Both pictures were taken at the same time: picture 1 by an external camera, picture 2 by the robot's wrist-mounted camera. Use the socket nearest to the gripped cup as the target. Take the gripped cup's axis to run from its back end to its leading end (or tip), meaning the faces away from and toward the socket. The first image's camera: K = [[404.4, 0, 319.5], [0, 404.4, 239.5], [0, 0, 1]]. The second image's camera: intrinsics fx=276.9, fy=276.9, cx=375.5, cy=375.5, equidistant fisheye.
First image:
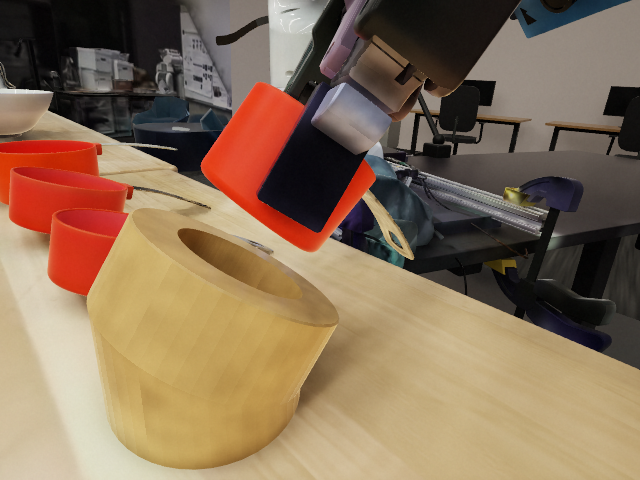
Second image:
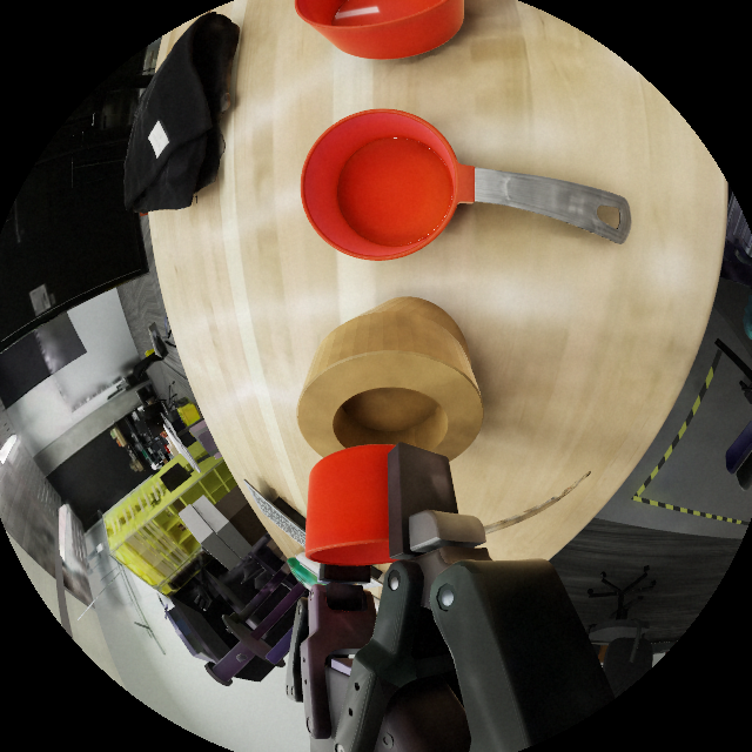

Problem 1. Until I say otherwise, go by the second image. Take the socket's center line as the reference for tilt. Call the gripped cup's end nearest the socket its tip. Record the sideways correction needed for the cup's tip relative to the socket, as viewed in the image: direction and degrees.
Right, 8°

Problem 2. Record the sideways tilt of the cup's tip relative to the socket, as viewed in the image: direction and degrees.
Left, 8°

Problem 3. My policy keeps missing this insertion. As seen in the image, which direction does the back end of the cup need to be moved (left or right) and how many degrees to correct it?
Left, 8 degrees

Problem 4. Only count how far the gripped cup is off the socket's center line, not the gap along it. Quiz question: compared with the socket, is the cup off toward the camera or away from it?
Away from it

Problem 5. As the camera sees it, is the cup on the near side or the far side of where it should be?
the far side

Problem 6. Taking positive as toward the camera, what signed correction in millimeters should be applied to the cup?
+4.4 mm

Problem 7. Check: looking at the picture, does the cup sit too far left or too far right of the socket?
Too far left

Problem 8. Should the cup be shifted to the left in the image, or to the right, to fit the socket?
It should be shifted to the right.

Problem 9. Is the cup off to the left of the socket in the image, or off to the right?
It's off to the left.

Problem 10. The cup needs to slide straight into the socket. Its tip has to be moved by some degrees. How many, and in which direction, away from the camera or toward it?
4 degrees, away from the camera.
